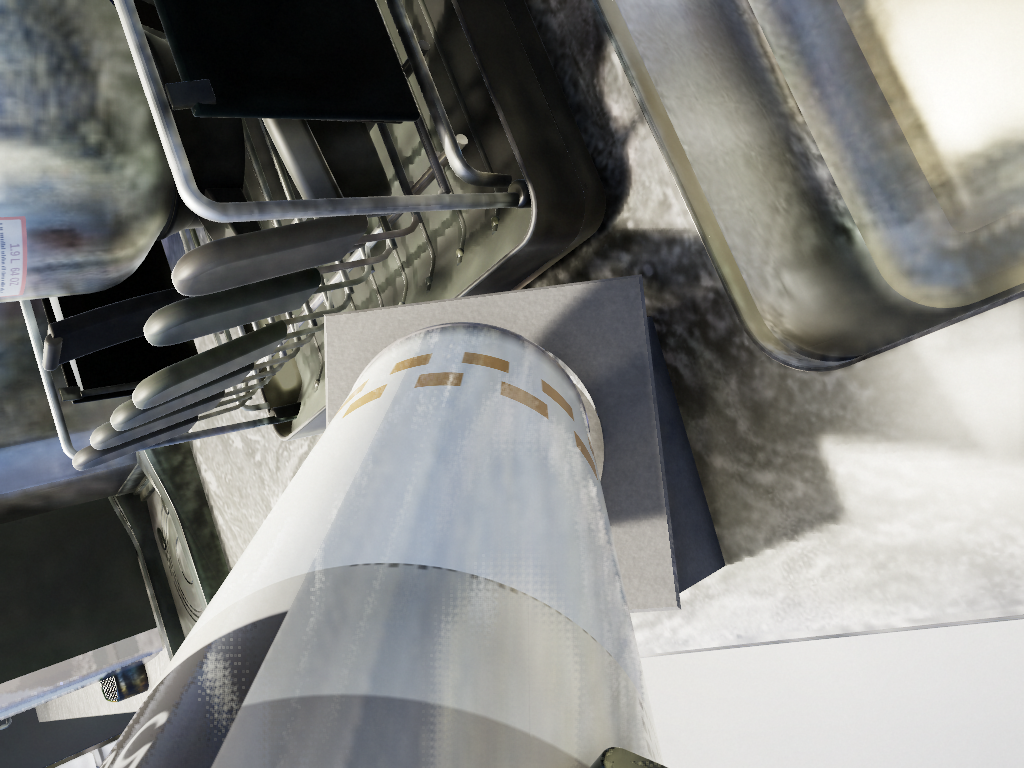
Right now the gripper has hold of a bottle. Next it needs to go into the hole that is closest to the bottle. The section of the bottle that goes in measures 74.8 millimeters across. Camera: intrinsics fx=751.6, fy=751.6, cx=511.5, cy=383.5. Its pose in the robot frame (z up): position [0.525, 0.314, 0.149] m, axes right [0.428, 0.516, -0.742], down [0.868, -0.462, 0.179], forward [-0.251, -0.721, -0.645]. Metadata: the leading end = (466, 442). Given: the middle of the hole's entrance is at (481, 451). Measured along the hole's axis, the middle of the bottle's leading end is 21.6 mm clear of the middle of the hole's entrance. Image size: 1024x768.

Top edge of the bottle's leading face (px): (462, 321)
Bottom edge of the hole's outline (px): (480, 576)
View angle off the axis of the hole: 13.4°
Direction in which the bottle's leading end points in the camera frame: [0.01, -0.31, 0.95]
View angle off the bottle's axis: 23.1°
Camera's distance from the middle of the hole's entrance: 24.9 cm
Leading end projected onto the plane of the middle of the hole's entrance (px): (480, 450)
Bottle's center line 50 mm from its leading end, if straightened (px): (419, 416)
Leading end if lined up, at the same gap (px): (467, 443)
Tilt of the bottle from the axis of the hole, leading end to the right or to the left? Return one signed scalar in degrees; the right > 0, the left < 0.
-7.4
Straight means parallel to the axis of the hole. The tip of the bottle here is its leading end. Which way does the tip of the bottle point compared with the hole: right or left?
Left
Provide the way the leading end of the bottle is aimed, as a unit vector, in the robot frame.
[-0.50, -0.53, -0.68]
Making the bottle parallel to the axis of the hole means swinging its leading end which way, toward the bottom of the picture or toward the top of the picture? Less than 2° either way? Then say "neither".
Down
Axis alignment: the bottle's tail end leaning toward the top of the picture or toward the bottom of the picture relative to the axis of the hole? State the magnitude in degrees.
Down, 29.9°
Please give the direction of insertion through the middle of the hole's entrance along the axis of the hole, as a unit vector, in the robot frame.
[0.00, -0.70, -0.71]
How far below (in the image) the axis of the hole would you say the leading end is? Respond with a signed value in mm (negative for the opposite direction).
-0.4
